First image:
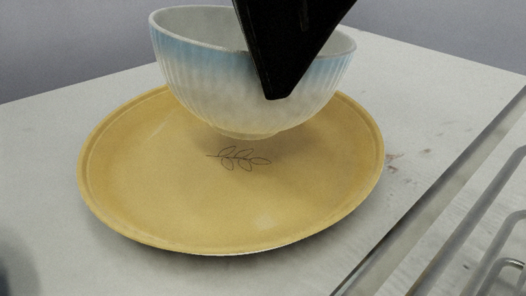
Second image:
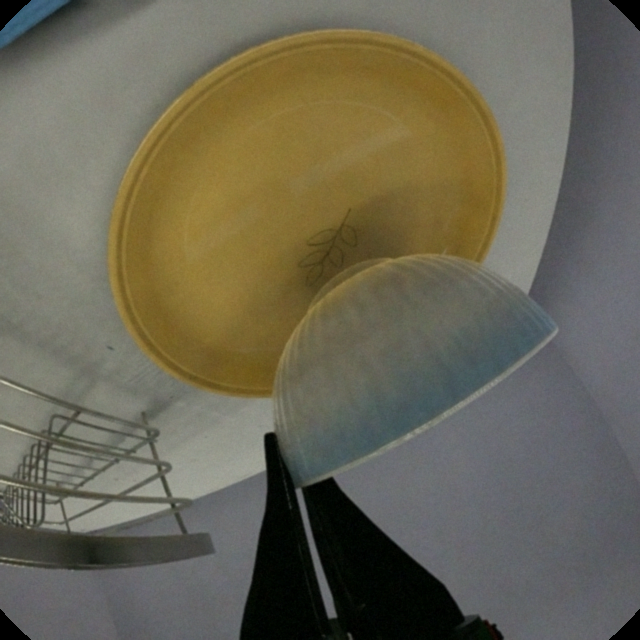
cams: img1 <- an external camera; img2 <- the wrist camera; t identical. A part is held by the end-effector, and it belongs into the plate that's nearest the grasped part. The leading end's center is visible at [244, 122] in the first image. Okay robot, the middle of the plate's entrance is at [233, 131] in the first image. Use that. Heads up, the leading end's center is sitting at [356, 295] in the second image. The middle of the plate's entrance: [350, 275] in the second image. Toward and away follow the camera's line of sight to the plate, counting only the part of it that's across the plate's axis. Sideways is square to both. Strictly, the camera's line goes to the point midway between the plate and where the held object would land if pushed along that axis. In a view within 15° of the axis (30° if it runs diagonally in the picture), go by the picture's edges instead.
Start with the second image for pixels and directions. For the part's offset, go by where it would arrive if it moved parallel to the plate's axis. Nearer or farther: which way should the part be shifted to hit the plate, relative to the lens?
Nearer
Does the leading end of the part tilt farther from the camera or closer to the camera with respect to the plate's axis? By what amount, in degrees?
closer, 10 degrees
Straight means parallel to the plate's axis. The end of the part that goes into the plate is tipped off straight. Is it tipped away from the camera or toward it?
toward
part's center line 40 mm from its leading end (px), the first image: [251, 64]
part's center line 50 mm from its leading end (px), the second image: [414, 391]
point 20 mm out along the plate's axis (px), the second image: [373, 306]
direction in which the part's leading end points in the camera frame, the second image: [-0.42, -0.79, 0.44]
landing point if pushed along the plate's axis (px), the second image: [351, 288]
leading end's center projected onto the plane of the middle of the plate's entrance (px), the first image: [244, 128]
